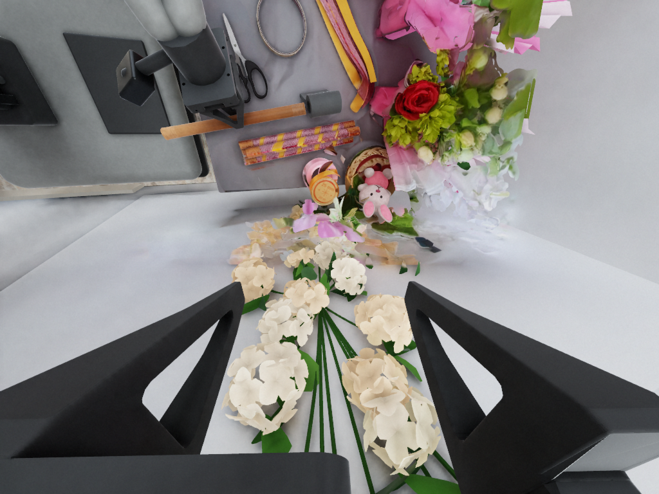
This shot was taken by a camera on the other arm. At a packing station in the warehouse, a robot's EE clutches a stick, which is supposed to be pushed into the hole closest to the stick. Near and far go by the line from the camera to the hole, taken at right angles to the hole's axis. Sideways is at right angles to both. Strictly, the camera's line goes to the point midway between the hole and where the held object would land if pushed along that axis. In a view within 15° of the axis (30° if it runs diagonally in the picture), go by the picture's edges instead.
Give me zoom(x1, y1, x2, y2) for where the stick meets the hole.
zoom(250, 50, 350, 150)
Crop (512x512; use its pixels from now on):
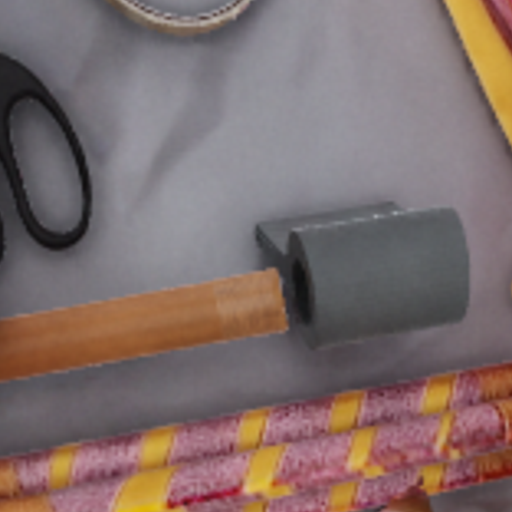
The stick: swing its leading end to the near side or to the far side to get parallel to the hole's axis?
Far side
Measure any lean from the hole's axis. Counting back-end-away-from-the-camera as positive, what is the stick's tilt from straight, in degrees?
9 degrees
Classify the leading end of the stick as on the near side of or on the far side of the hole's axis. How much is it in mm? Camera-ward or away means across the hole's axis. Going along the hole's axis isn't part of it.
Hard to tell from this view: somewhere between 18 mm to the near side and 3 mm to the far side. I'd look again from closer, or from another side.
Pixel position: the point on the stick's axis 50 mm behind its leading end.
[139, 325]
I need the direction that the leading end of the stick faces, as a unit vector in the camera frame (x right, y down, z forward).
[0.98, -0.22, 0.05]
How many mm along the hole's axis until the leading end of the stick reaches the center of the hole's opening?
9 mm
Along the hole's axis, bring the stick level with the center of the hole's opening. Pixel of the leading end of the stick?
[306, 295]
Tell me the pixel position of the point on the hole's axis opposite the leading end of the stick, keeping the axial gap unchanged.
[278, 296]
